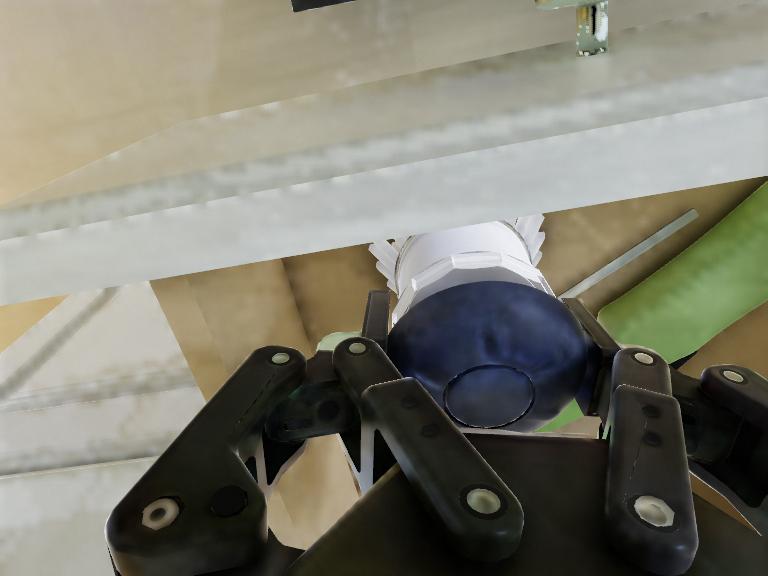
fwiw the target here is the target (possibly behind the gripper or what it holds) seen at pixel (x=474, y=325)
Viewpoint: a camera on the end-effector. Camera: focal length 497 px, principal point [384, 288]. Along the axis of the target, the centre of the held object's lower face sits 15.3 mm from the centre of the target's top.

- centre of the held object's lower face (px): [481, 363]
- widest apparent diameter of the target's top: 166 px
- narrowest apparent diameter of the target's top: 135 px
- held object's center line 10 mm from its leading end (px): [486, 388]
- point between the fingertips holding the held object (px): [467, 314]
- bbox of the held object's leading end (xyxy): [381, 280, 585, 429]
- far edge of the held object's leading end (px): [497, 428]
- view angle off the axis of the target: 33°
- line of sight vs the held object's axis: 44°
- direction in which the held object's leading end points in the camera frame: [0.02, -0.57, 0.82]
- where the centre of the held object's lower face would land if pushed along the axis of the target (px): [475, 334]

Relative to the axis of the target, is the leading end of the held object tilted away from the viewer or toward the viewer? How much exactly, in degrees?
toward, 6°

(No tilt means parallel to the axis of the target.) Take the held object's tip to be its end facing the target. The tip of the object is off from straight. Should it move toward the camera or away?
away

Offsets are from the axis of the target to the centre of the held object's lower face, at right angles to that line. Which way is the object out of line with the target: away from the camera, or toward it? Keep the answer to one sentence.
It is out of line away from the camera.

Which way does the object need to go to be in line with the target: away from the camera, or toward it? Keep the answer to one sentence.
It needs to go toward the camera.
